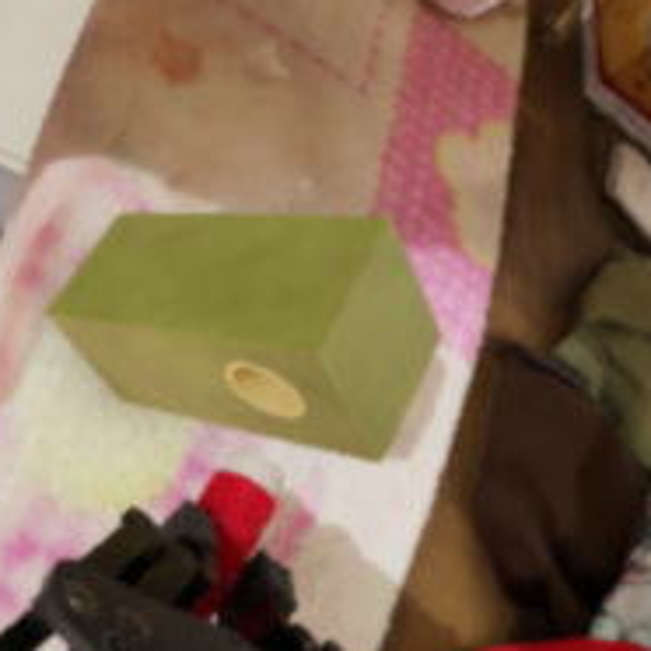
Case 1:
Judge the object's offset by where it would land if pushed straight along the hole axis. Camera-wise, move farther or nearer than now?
Nearer

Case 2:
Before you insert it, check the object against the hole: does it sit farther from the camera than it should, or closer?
Farther

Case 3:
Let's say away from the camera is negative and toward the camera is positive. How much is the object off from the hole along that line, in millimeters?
-4.6 mm

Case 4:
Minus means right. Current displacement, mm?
-8.4 mm
